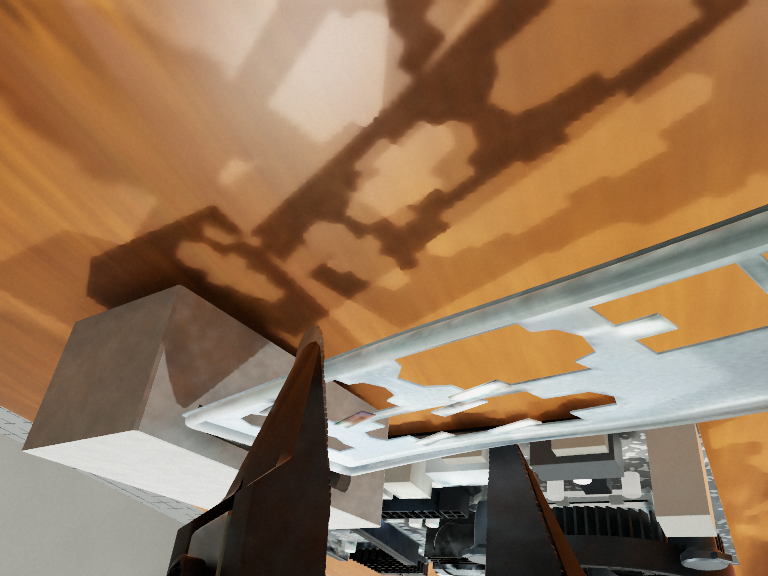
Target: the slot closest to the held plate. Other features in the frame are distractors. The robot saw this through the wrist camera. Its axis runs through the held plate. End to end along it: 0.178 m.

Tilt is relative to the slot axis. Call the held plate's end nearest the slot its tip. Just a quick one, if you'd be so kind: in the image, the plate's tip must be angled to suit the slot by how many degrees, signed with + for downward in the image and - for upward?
-3°

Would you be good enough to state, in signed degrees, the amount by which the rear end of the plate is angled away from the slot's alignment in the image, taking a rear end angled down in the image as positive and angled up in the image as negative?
-3°

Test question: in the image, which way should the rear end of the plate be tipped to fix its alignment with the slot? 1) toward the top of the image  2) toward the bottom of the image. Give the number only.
2

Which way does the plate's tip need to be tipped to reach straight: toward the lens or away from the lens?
Toward the lens, by 18°.

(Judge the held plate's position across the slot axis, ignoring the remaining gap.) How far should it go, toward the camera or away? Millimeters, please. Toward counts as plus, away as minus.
-13.3 mm

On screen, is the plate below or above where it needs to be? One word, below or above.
above
